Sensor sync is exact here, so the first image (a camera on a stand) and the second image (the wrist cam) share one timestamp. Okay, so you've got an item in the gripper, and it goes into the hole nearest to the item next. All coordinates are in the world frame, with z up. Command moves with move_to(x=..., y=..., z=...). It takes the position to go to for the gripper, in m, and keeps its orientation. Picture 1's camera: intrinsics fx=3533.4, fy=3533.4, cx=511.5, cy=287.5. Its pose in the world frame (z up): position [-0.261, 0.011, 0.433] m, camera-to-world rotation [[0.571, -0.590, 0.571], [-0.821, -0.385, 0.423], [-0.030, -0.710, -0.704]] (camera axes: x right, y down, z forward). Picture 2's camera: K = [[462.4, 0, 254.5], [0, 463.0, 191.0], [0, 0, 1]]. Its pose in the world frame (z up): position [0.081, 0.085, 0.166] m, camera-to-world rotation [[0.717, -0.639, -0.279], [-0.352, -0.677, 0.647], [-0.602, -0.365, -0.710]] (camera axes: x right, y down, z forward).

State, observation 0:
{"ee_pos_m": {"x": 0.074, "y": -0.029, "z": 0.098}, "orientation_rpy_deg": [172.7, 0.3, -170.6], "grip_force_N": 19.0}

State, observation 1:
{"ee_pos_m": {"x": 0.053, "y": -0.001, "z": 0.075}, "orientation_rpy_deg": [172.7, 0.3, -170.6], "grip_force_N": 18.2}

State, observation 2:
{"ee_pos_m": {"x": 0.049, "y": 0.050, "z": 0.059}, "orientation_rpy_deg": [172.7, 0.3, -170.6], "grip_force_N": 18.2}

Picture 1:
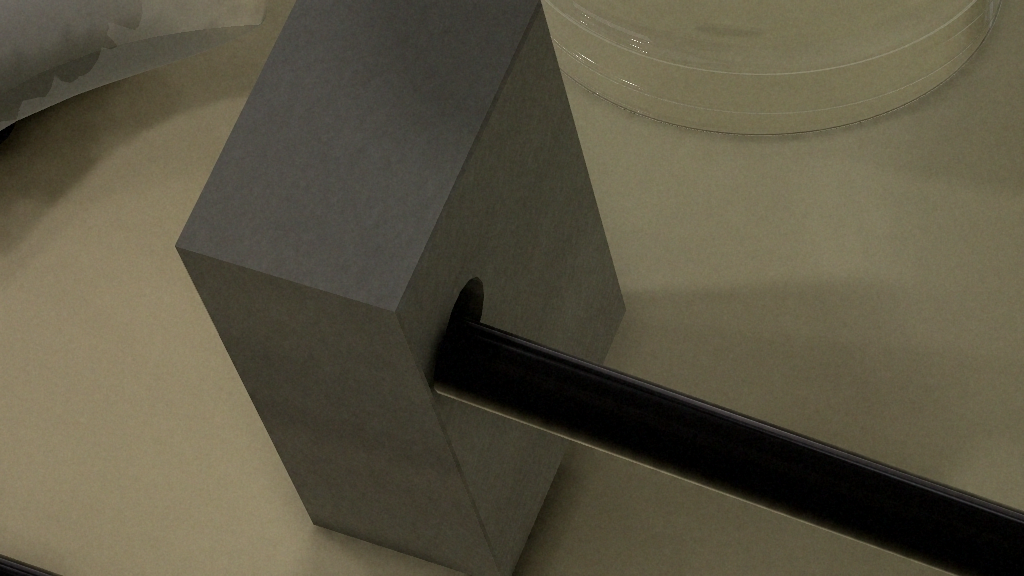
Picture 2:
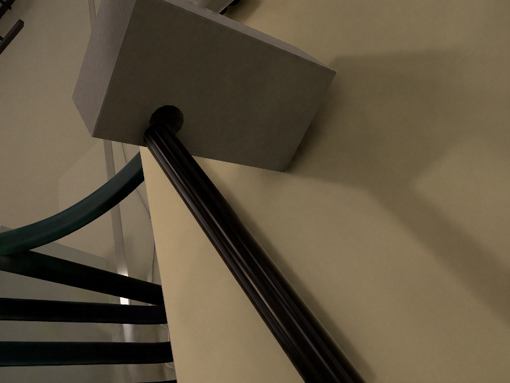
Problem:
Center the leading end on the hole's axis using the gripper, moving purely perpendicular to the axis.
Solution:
move_to(x=0.055, y=0.051, z=0.059)
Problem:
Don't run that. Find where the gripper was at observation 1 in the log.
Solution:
{"x": 0.053, "y": -0.001, "z": 0.075}
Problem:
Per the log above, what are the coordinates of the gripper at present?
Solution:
{"x": 0.049, "y": 0.050, "z": 0.059}
